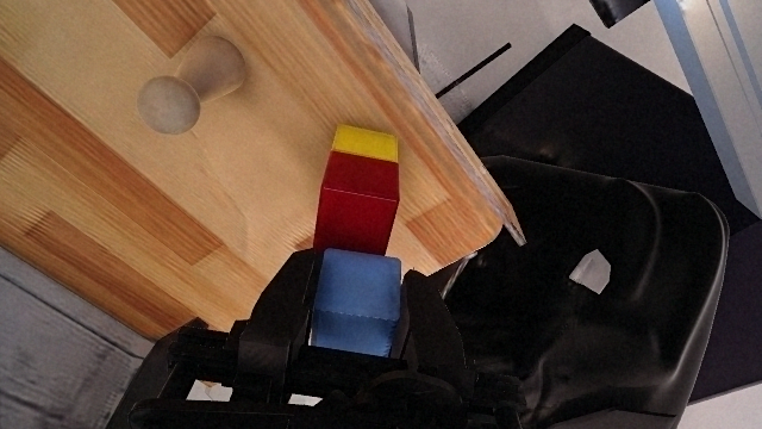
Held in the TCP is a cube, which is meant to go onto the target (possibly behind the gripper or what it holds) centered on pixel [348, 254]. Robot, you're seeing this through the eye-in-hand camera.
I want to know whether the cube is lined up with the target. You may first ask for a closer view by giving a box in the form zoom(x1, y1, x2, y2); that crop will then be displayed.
zoom(220, 80, 520, 380)
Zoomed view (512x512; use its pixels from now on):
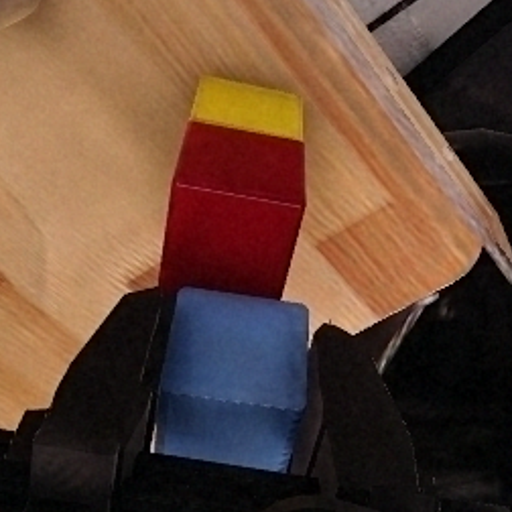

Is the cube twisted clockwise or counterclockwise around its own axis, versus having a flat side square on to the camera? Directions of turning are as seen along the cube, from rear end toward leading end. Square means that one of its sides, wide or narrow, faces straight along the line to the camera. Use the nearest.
Clockwise

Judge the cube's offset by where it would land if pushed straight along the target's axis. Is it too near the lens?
No

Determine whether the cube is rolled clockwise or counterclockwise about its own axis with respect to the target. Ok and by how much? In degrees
2° counterclockwise

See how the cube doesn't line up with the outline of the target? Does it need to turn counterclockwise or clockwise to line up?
clockwise

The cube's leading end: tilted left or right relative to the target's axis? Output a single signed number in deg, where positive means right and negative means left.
1

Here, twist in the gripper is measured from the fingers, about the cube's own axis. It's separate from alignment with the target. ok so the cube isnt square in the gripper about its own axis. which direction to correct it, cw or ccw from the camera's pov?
cw

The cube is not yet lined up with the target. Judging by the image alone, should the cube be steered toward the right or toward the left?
Toward the left

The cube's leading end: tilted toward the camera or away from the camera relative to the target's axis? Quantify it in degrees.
8° toward

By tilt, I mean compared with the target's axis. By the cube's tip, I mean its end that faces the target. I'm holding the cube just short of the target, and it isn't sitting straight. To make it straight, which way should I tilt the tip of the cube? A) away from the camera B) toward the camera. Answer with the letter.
A

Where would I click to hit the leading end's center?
x=237, y=334

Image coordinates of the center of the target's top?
x=218, y=297

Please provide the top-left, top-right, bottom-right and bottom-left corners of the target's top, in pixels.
x=171, y=178, x=307, y=203, x=257, y=394, x=144, y=377

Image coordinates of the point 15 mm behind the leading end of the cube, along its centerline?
x=231, y=386

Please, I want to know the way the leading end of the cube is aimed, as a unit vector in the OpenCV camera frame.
[0.05, -0.67, 0.74]

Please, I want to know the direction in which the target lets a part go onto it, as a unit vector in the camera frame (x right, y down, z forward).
[0.02, -0.57, 0.82]

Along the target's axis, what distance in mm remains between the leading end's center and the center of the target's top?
3.9 mm

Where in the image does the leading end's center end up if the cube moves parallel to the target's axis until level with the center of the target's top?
x=238, y=324

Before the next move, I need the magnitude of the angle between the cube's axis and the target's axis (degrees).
8
